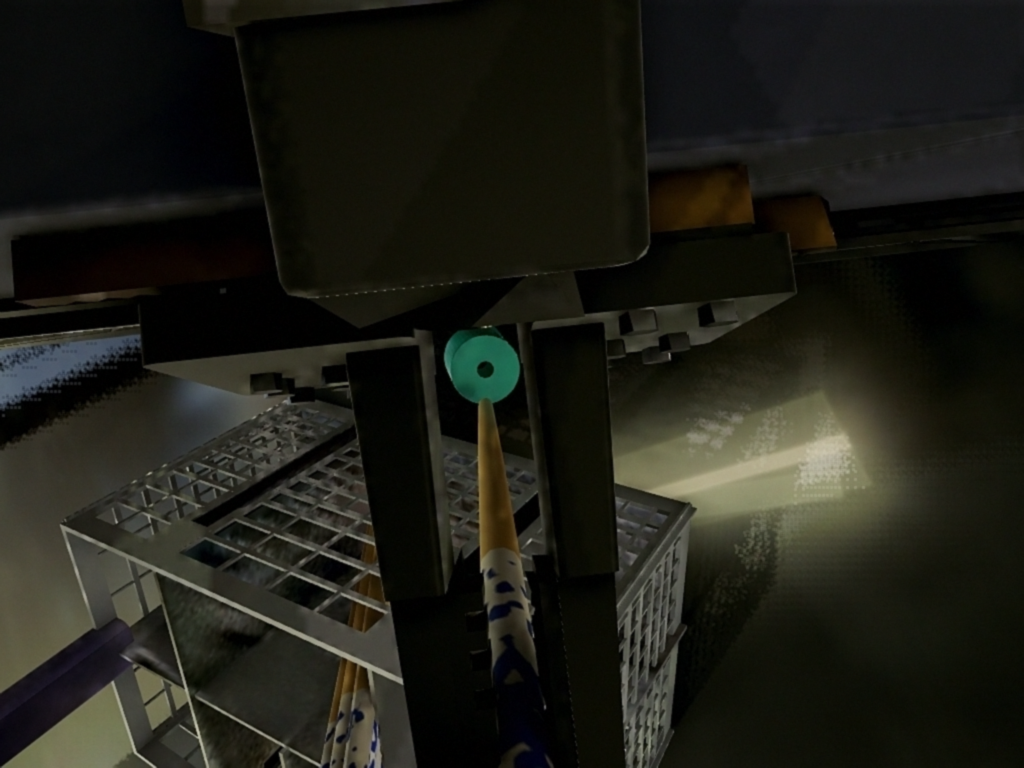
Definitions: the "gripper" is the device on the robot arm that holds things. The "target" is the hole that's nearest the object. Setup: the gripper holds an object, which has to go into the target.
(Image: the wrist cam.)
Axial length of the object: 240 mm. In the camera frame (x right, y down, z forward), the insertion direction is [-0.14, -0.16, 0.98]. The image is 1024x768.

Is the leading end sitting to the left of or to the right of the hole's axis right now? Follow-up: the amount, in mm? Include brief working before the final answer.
Leading end at (485, 404), hole at (485, 369)
Gap along the axis ≈ 14.3 mm
Pushed straight in, it lands at (480, 396)
Its miss has a component of 4.7 px to the left
Scale that way ≈ 2.82 px/mm
Offset = 4.7 / 2.82 = 1.7 mm
Answer: 1.7 mm left

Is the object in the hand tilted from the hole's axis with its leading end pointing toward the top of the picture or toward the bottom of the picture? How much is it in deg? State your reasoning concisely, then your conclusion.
Leading end at (485, 404)
50 mm back along its center line: (488, 438)
If it were straight, that would be at (504, 437)
The difference has a component of 0.8 px toward the bottom of the picture
At about 3.47 px/mm, that's 0.8 / 3.47 = 0.2 mm
Its rear end leans asin(0.2 / 50) = 0° that way
Answer: 0°

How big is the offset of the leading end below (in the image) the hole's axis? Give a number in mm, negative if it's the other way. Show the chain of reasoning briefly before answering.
Leading end at (485, 404), hole at (485, 369)
Gap along the axis ≈ 14.3 mm
Pushed straight in, it lands at (480, 396)
Its miss has a component of 26.9 px toward the bottom of the picture
Scale that way ≈ 2.8 px/mm
Offset = 26.9 / 2.8 = 9.6 mm
Answer: 9.6

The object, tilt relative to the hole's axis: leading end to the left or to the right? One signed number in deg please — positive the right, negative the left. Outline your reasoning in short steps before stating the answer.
Leading end at (485, 404)
50 mm back along its center line: (488, 438)
If it were straight, that would be at (504, 437)
The difference has a component of 16.0 px to the left
At about 3.53 px/mm, that's 16.0 / 3.53 = 4.5 mm
Its rear end leans asin(4.5 / 50) = 5° that way, so its leading end points to the right
Answer: 5
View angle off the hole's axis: 11°
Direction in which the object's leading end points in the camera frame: [-0.05, -0.17, 0.98]
